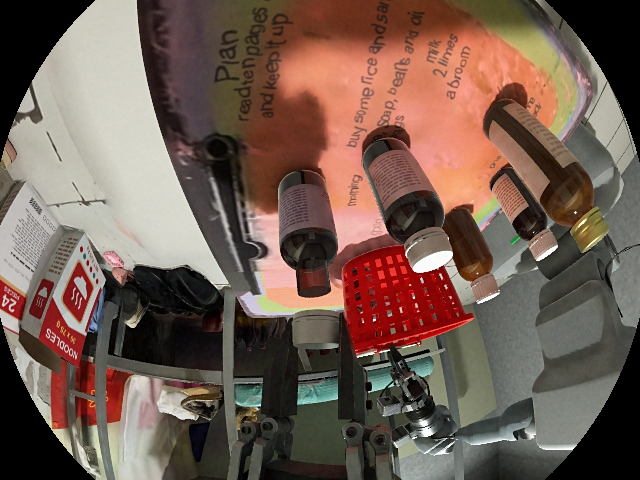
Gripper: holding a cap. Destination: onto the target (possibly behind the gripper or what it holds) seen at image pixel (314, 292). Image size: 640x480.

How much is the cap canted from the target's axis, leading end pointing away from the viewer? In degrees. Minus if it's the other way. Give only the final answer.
2

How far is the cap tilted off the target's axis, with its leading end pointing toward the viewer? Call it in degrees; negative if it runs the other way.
-2

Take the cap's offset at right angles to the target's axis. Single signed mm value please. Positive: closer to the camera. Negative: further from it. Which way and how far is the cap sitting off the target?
3.9

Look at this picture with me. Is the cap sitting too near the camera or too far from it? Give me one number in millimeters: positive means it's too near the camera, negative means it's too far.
+3.9 mm
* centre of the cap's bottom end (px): (317, 315)
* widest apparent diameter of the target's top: 34 px
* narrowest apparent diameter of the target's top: 11 px
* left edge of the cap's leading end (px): (293, 315)
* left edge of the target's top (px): (297, 294)
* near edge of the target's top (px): (313, 286)
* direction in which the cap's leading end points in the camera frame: [-0.01, -0.82, 0.57]
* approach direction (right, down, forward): [-0.13, -0.83, 0.54]
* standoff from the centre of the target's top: 16.7 mm
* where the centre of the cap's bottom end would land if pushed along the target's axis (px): (314, 290)
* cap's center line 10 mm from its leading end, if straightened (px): (319, 331)
